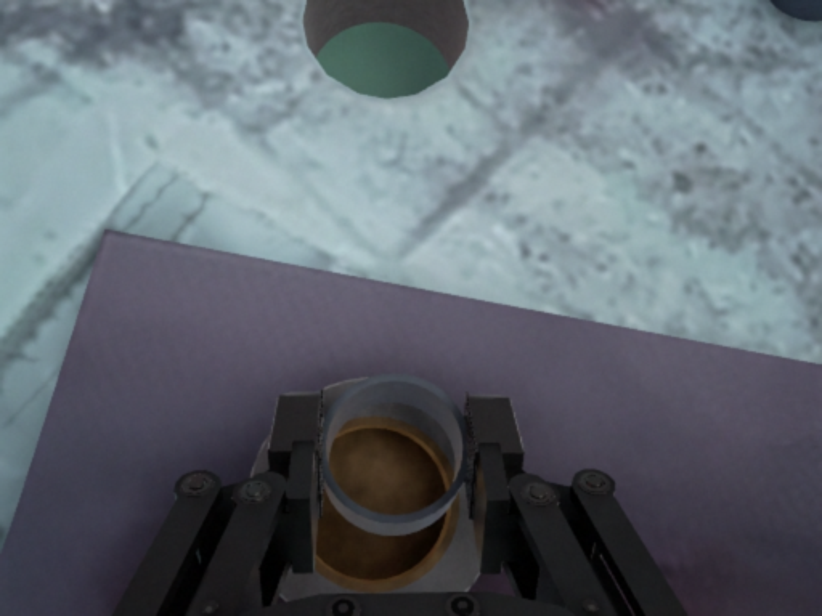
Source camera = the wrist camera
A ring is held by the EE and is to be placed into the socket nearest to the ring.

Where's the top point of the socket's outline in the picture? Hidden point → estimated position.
[374, 424]
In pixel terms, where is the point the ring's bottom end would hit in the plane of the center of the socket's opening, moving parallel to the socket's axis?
[391, 464]
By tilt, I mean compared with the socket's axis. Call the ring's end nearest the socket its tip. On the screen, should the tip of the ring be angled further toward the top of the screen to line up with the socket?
Yes
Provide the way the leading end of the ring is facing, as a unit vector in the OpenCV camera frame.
[-0.05, 0.40, 0.91]
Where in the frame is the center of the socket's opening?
[374, 502]
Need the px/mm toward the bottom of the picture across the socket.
4.8
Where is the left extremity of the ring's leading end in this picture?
[320, 463]
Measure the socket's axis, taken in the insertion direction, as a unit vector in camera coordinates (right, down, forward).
[-0.07, 0.22, 0.97]
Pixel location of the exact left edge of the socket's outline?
[295, 502]
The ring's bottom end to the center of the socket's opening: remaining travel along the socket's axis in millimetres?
Can't tell exactly from nearly end-on: roughly 1 to 21 mm. A side view would help.
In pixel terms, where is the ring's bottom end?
[392, 463]
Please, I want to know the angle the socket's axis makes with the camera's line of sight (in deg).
2°
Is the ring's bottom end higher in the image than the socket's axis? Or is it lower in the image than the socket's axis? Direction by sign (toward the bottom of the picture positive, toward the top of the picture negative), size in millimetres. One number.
-7.9
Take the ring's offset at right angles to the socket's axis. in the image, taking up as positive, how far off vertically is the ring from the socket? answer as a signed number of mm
+7.9 mm
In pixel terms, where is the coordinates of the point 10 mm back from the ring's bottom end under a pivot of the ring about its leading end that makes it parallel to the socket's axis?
[394, 460]
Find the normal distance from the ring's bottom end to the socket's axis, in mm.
8.7 mm
